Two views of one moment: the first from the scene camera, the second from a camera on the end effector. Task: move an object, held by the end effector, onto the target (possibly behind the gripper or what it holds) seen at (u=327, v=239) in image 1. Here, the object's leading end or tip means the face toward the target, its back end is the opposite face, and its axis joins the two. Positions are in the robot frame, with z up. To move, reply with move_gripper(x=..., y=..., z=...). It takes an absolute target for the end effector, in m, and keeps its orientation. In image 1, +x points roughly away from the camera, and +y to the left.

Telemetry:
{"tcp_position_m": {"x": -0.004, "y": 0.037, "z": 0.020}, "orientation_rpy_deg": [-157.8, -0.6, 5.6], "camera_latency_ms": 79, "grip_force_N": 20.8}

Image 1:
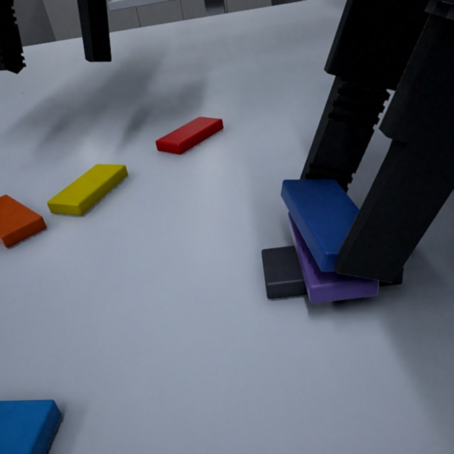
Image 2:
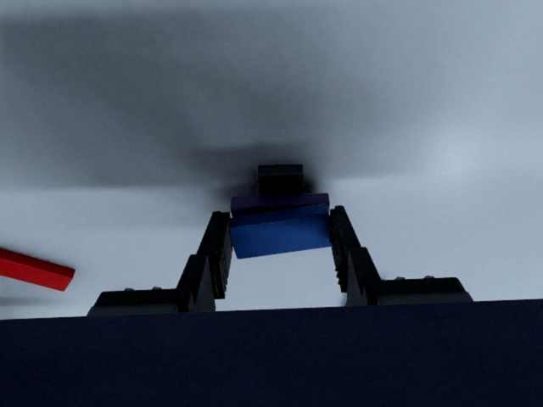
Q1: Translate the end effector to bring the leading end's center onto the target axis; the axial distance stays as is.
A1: move_gripper(x=-0.004, y=0.037, z=0.020)
